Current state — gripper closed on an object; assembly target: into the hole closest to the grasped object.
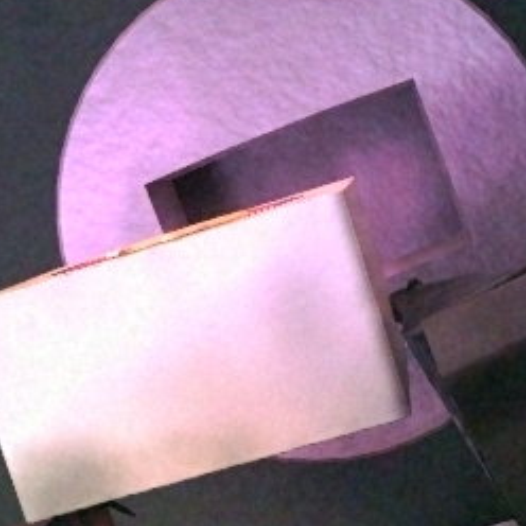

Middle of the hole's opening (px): [307, 213]
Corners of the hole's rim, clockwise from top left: [142, 181], [412, 74], [475, 244], [207, 344]
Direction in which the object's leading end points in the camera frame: [0.11, -0.14, 0.98]
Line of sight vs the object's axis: 11 degrees
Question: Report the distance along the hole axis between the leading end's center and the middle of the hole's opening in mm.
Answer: Hard to tell when looking along the axis: about 21 to 40 mm. A side view would settle it.
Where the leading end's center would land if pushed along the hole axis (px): [257, 279]
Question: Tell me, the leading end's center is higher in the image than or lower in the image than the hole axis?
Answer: Lower
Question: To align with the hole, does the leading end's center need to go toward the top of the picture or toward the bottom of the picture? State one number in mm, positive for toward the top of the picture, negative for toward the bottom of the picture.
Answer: +9.7
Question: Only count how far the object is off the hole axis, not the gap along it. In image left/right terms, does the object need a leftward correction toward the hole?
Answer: No
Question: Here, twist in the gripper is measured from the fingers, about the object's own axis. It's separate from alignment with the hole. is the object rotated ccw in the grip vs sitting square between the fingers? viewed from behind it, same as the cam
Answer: no
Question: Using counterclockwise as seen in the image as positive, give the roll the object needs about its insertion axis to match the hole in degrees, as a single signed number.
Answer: 4
